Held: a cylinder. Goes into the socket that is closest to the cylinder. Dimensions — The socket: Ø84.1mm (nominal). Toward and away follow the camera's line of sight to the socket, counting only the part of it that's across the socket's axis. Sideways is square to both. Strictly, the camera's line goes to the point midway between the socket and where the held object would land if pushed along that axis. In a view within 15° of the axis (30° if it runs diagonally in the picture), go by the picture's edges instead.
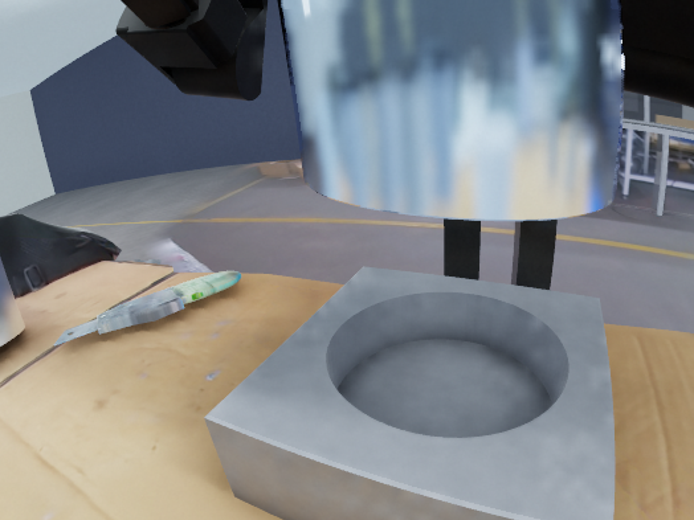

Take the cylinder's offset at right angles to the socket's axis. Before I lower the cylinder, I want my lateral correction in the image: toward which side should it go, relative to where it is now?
The left.

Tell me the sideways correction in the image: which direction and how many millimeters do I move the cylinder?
Left, 2.7 mm

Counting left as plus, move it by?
2.7 mm

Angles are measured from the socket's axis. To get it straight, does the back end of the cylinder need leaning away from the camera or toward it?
Away from the camera

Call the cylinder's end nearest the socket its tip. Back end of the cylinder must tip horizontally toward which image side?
Left

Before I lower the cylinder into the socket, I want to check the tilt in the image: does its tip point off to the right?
No

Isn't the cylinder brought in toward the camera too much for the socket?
Yes

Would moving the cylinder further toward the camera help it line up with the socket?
No
